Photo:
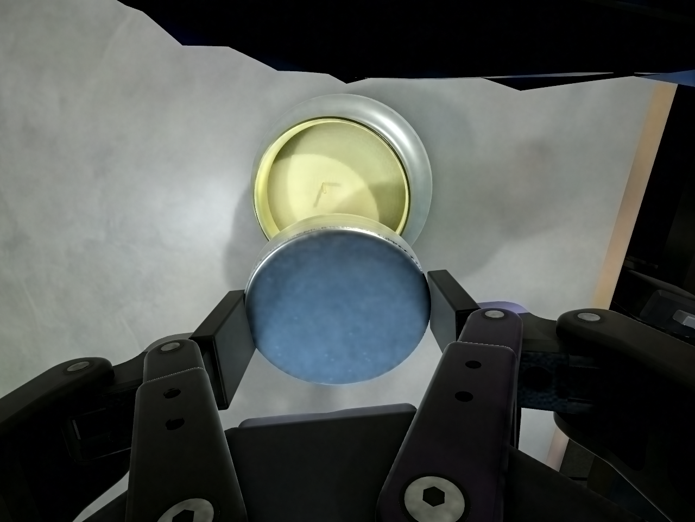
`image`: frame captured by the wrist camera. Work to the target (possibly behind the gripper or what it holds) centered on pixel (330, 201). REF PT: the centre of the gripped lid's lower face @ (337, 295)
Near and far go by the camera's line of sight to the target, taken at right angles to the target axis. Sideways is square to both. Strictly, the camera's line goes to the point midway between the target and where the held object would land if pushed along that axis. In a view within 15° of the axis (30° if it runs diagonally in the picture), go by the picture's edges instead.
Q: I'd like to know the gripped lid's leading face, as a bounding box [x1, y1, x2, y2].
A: [248, 212, 424, 363]

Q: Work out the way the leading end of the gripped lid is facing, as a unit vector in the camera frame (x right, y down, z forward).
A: [-0.04, -0.44, 0.90]

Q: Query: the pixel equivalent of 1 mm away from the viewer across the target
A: 2.7

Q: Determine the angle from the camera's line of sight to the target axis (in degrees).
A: 13

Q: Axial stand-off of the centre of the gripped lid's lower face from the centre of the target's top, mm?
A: Can't tell exactly when looking along the axis: roughly 2 to 17 mm. A side view would settle it.

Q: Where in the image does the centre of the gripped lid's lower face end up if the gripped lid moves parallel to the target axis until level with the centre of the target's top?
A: (341, 285)

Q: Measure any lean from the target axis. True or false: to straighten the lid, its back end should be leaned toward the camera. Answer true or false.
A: true

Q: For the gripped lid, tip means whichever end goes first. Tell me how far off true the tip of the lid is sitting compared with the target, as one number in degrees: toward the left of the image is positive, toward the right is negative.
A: 12°

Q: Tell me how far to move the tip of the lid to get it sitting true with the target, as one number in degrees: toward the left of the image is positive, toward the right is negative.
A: -12°

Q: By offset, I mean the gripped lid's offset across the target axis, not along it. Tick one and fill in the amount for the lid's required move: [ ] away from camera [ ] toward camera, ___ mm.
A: Toward camera, 26.8 mm

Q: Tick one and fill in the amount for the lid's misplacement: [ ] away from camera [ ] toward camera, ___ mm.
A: Away from camera, 26.8 mm
